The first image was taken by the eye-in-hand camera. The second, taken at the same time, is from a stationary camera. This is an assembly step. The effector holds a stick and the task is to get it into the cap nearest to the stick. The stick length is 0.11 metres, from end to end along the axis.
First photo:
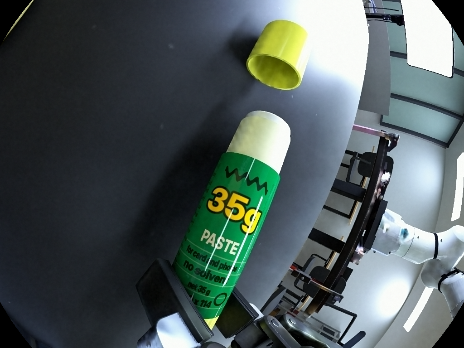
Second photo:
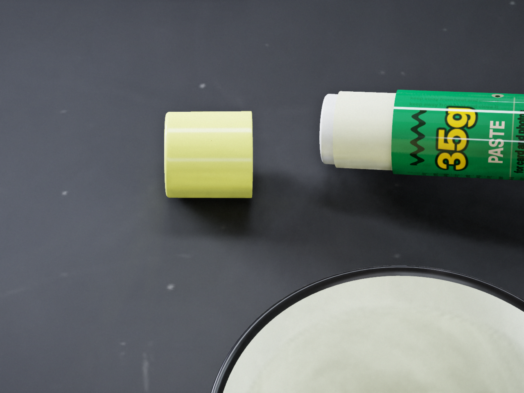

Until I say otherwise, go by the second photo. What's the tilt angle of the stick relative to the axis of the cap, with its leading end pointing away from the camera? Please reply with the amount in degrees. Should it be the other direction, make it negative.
14
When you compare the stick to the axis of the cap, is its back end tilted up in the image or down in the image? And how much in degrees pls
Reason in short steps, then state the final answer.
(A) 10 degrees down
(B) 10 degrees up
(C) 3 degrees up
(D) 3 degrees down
Leading end at (324, 128)
50 mm back along its center line: (467, 135)
If it were straight, that would be at (465, 128)
The difference has a component of 6.6 px down in the image
At about 2.86 px/mm, that's 6.6 / 2.86 = 2.3 mm
Its back end leans asin(2.3 / 50) = 3° that way, so its leading end points up in the image
Answer: D
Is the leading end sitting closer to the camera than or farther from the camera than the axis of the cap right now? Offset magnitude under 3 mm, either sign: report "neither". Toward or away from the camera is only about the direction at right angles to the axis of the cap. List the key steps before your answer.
The second photo: leading end at (324, 128), cap at (251, 154)
The first photo: leading end at (267, 125), cap at (272, 73)
Let g be the gap along the axis, d the offset away from the second photo's camera, and s the offset downward in the second photo
s ≈ -9.0 mm
In the second photo it looks 25.9 mm out along the axis: 1.0 g - 0.02 d = 25.9
In the first photo it looks 25.9 mm out along the axis: 0.84 g + 0.55 d - 0.06 s = 25.9
Solving: g = 26.0 mm, d = 6.4 mm
Answer: Farther
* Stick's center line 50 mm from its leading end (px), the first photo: (229, 217)
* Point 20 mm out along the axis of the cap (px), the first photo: (259, 104)
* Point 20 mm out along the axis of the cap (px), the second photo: (309, 154)
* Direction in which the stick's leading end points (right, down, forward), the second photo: [-0.98, -0.05, 0.20]
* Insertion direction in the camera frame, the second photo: [-1.00, 0.00, -0.03]
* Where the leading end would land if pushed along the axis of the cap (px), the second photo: (251, 129)
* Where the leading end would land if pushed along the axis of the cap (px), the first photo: (283, 85)
